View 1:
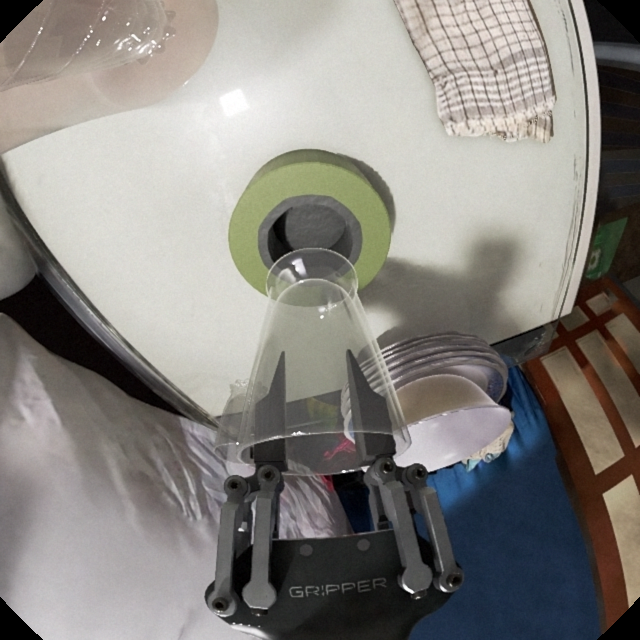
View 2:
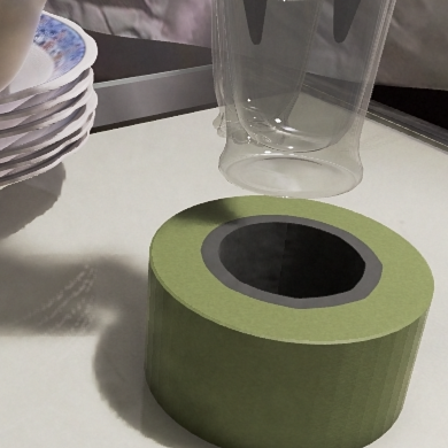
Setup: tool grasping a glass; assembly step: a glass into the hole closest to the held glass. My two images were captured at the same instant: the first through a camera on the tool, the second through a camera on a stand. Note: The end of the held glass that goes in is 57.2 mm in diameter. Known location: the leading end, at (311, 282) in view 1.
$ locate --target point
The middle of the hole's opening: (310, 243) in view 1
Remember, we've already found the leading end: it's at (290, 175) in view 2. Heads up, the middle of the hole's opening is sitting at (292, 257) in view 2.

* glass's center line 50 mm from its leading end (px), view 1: (316, 347)
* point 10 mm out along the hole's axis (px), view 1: (310, 250)
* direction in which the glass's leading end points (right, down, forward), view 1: [-0.07, -0.76, 0.65]
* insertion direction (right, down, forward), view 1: [-0.06, -0.68, 0.73]
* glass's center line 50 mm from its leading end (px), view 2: (300, 46)
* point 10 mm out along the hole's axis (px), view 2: (295, 235)
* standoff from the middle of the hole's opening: 30.9 mm
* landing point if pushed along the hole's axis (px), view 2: (280, 243)
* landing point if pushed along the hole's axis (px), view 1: (310, 257)

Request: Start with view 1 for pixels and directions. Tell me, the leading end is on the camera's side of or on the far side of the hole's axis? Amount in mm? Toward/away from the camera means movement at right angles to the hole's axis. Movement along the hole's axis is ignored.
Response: far side, 11.5 mm

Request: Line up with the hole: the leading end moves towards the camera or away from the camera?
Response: towards

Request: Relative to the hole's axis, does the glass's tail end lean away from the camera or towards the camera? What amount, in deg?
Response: away, 6.6 degrees

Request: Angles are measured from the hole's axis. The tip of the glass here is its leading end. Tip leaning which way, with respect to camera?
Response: Toward the camera.

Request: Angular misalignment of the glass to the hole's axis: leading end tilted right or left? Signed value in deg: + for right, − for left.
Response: -0.4
